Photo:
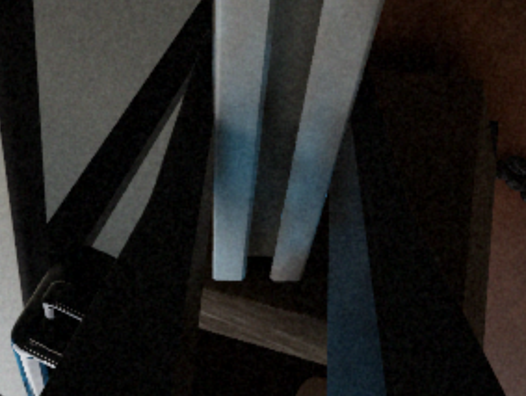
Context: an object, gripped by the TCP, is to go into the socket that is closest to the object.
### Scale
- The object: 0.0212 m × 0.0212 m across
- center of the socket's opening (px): (274, 224)
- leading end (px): (258, 232)
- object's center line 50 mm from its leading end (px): (272, 131)
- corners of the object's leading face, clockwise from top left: (218, 187), (300, 189), (302, 281), (211, 280)
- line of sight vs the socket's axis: 28°
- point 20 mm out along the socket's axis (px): (249, 188)
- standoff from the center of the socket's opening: 6.0 mm
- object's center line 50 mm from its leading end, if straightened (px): (179, 127)
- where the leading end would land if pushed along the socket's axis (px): (266, 242)
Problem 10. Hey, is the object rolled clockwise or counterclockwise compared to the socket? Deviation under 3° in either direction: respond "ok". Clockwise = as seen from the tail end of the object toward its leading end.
counterclockwise
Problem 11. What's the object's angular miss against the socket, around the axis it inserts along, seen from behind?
18 degrees counterclockwise
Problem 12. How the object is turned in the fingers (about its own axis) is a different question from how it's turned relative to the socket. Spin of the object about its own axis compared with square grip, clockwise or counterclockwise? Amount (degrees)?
0°
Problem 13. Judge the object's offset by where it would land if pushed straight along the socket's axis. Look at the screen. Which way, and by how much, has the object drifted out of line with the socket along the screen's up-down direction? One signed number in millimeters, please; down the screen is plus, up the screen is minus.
+4.2 mm
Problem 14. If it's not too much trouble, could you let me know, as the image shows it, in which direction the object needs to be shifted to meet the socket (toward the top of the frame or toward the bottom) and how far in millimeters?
Toward the top of the frame, 4.2 mm
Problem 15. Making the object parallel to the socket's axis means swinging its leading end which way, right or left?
right
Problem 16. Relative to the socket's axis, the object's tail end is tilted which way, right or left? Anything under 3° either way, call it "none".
right
